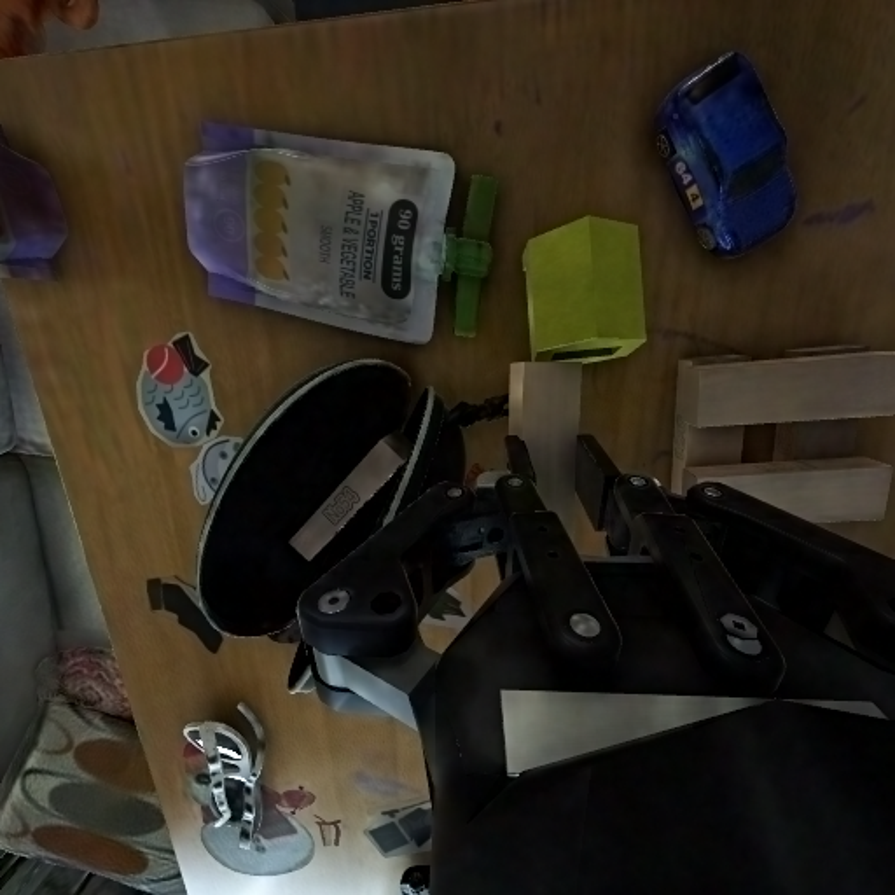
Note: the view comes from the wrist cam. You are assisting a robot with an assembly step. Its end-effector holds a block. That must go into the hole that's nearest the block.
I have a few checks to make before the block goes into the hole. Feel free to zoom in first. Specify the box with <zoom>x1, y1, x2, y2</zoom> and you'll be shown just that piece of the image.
<zoom>410, 310, 660, 560</zoom>
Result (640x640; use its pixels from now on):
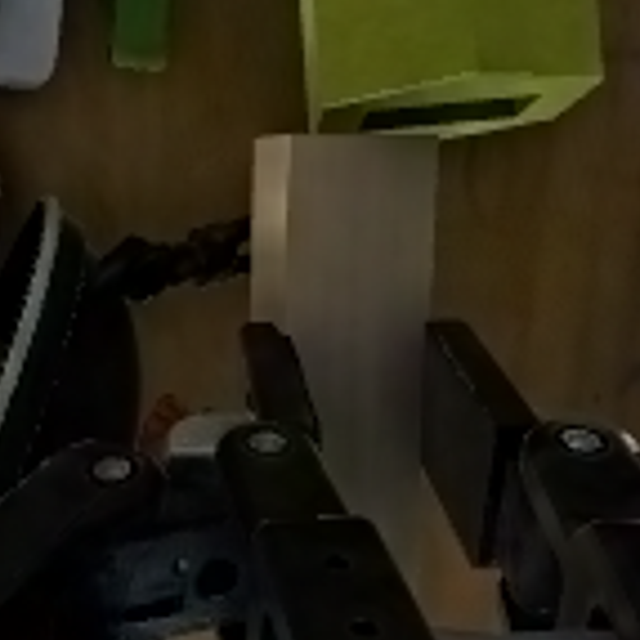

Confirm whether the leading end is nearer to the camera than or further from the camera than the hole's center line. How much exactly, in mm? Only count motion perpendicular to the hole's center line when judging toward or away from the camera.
Unclear from this view: somewhere between 12 mm nearer and 2 mm further. A closer look or another angle would help.

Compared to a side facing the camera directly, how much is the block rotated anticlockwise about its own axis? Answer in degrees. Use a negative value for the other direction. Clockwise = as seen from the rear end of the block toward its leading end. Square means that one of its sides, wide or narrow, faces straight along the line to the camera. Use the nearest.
-26

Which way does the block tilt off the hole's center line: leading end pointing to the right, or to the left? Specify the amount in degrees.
right, 6 deg

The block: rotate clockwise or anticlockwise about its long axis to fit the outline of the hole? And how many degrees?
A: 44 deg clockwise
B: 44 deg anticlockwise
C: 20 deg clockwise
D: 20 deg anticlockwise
D

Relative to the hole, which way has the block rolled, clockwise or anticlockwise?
clockwise

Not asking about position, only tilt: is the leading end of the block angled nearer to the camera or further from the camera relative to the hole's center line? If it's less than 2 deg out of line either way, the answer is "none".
nearer

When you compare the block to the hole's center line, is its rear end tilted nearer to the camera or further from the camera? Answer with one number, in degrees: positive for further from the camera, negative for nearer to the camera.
9

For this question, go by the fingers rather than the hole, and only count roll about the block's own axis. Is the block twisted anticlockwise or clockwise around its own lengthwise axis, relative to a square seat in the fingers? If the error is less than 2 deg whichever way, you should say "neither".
clockwise
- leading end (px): (343, 136)
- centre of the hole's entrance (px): (444, 114)
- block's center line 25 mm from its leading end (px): (338, 297)
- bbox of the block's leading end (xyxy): [253, 133, 439, 138]
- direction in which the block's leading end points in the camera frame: [0.00, -0.99, -0.16]
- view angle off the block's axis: 88 deg
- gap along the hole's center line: 3 mm
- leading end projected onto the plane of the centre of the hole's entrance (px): (342, 118)
